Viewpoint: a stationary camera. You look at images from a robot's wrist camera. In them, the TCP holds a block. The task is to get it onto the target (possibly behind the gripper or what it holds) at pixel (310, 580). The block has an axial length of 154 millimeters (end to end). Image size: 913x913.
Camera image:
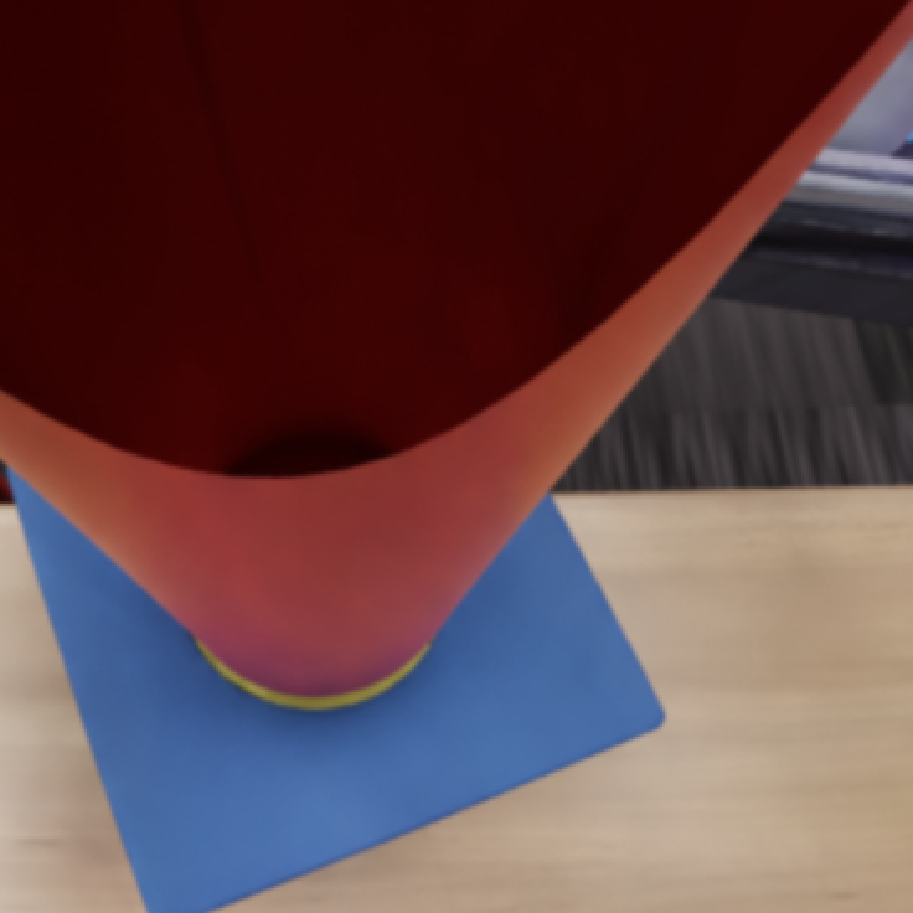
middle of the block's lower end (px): (314, 562)
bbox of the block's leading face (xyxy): [179, 434, 456, 698]
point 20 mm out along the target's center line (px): (317, 506)
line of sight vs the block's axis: 22.2 deg
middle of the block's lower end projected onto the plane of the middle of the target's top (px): (312, 578)
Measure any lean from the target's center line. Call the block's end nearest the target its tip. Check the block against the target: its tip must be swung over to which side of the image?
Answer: Left
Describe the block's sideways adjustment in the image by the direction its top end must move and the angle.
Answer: Right, 4.4°
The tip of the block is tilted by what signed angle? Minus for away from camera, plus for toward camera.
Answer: -3.2°
